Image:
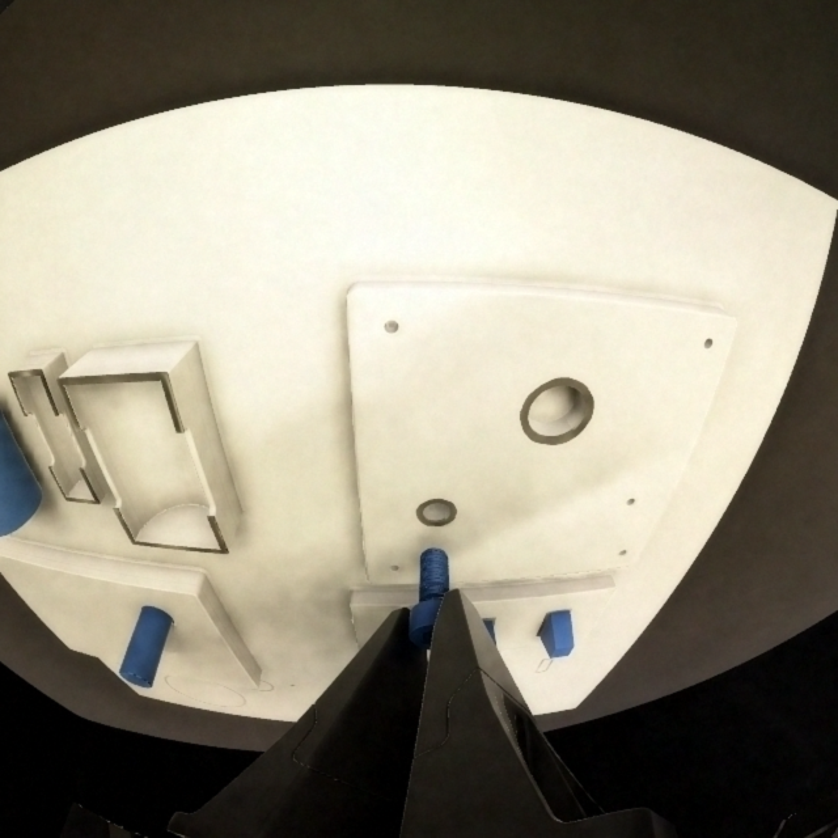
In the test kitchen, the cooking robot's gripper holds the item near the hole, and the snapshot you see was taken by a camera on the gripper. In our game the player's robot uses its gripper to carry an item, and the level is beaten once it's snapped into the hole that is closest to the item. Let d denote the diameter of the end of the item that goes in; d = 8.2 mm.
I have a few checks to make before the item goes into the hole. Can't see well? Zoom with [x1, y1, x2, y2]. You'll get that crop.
[320, 470, 500, 650]
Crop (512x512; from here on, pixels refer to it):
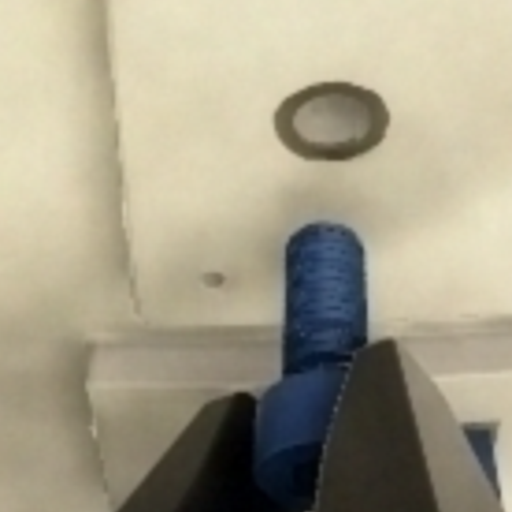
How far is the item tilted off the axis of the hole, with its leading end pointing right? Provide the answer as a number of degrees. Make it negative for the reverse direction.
+3
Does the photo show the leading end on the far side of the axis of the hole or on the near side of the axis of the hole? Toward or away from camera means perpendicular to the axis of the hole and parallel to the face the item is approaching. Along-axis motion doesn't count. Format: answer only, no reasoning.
far side
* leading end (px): (325, 249)
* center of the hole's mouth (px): (332, 122)
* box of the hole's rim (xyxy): [292, 94, 371, 149]
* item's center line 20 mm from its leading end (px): (326, 406)
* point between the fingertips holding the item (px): (332, 384)
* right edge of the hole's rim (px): (371, 118)
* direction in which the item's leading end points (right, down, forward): [0.02, -0.49, 0.87]
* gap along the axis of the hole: 16 mm
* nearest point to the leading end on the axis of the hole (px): (343, 233)
